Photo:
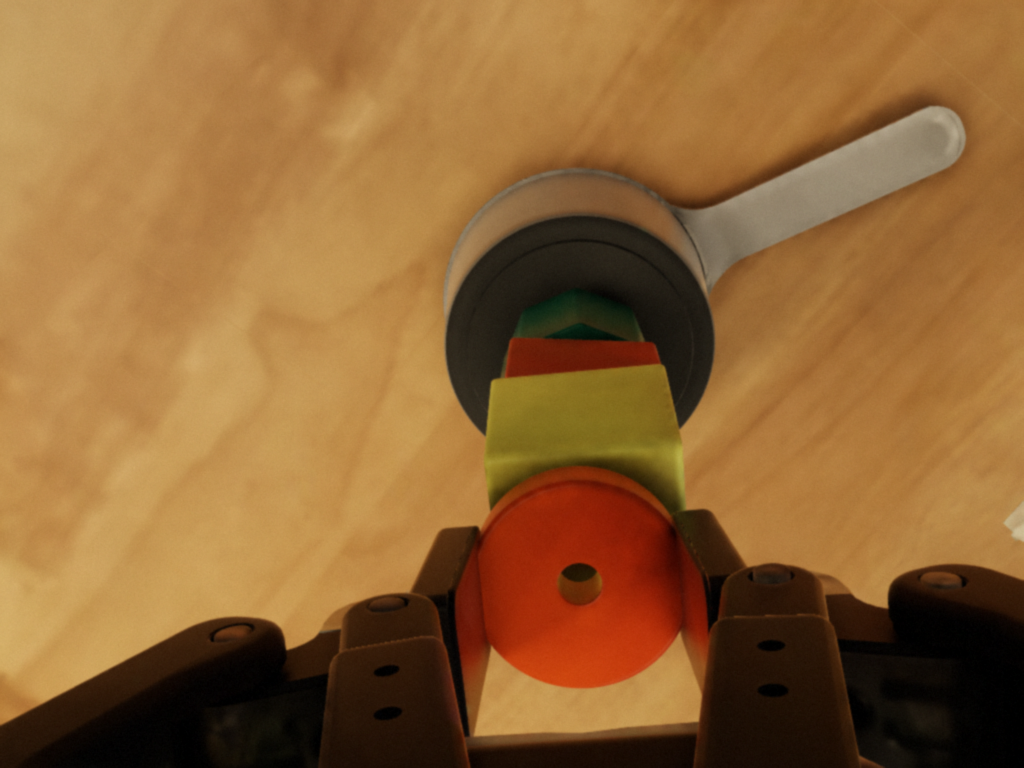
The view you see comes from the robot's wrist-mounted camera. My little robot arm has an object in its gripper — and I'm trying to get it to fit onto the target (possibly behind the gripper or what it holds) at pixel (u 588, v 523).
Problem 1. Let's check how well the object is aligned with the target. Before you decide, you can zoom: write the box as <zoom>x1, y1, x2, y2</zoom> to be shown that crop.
<zoom>360, 320, 750, 710</zoom>
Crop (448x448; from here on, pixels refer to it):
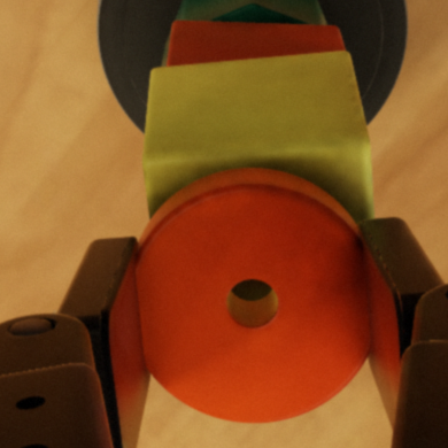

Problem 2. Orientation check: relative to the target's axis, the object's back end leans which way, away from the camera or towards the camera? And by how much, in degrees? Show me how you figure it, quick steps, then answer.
Leading end at (251, 281)
10 mm back along its center line: (252, 307)
If it were straight, that would be at (252, 316)
The difference has a component of 8.1 px towards the camera
At about 6.18 px/mm, that's 8.1 / 6.18 = 1.3 mm
Its back end leans asin(1.3 / 10) = 7° that way, so its leading end points away from the camera
Answer: 7° towards

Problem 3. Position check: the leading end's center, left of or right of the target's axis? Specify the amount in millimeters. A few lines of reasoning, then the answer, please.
Leading end at (251, 281), target at (262, 233)
Gap along the axis ≈ 3.0 mm
Pushed straight on, it lands at (250, 271)
Its miss has a component of 14.0 px left
Scale that way ≈ 6.56 px/mm
Offset = 14.0 / 6.56 = 2.1 mm
Answer: 2.1 mm left

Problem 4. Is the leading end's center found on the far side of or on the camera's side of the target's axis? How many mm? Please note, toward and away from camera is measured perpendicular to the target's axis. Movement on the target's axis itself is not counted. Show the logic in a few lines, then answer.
Leading end at (251, 281), target at (262, 233)
Gap along the axis ≈ 3.0 mm
Pushed straight on, it lands at (250, 271)
Its miss has a component of 37.9 px away from the camera
Scale that way ≈ 5.88 px/mm
Offset = 37.9 / 5.88 = 6.4 mm
Answer: 6.4 mm to the far side

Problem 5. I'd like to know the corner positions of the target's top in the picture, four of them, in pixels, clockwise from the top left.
(140, 157), (371, 138), (380, 305), (161, 321)
